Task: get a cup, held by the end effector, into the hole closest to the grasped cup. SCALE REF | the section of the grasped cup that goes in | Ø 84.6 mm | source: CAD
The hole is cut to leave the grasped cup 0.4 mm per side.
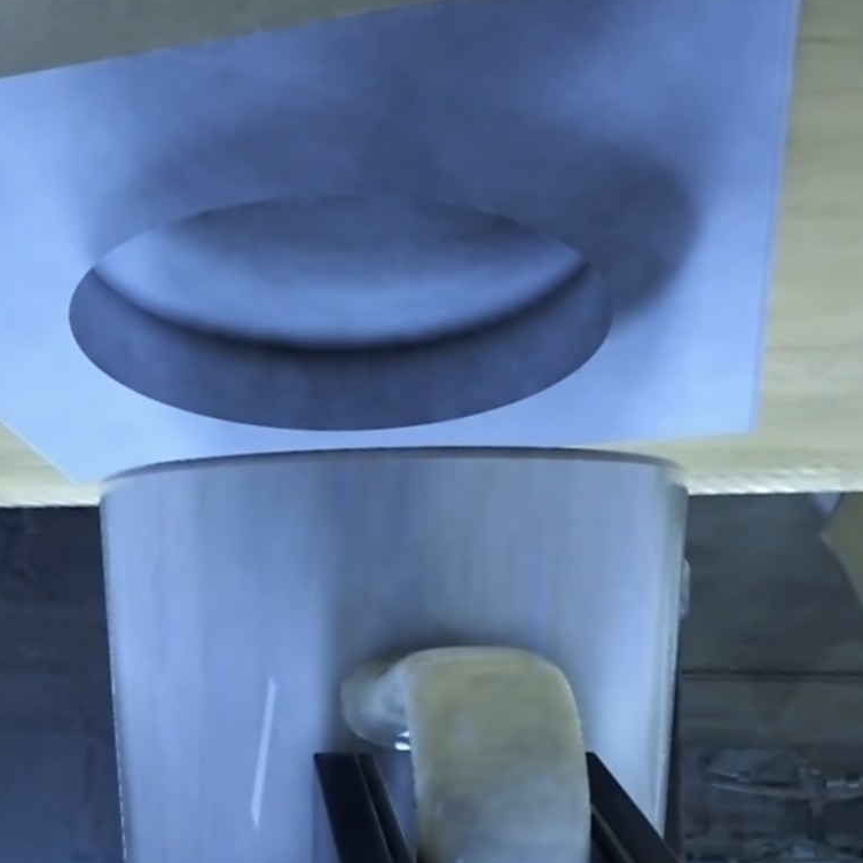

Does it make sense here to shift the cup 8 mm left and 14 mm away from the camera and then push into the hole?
No. Tilt the cup's rear end 14 deg towards the camera, pivoting on its leading end. Then make that move, and slide it straight in.
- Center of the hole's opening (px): [335, 334]
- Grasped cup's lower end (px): [385, 474]
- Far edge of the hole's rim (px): [336, 431]
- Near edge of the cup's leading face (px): [394, 443]
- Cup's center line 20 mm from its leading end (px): [385, 611]
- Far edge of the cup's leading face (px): [378, 495]
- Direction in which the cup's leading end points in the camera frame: [-0.01, -1.00, -0.07]
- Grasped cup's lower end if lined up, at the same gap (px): [331, 503]
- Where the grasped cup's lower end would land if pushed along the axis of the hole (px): [388, 294]
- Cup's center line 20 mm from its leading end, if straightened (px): [383, 607]
